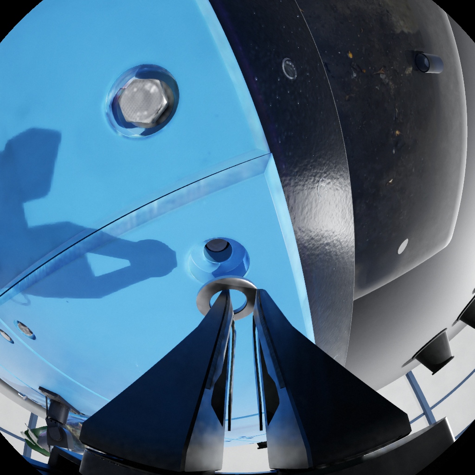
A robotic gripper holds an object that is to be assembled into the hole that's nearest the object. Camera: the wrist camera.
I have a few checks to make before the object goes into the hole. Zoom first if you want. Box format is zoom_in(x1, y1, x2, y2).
zoom_in(130, 180, 330, 380)
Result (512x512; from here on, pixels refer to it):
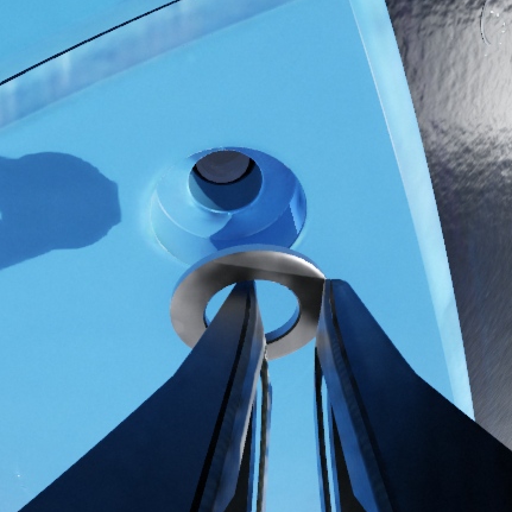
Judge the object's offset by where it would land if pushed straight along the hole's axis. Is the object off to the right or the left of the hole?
It's off to the right.
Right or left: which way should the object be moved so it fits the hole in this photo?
left
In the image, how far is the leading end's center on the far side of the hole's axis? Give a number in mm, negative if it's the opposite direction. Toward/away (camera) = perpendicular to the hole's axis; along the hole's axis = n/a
-9.3
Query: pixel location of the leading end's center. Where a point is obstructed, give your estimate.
[251, 304]
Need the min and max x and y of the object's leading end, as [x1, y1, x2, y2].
[169, 242, 330, 355]
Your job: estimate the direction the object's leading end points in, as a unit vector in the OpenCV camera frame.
[-0.13, -0.48, 0.87]
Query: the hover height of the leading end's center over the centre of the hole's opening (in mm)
40.9 mm
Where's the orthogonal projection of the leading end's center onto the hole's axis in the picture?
[241, 338]
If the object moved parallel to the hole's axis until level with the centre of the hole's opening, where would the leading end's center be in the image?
[235, 184]
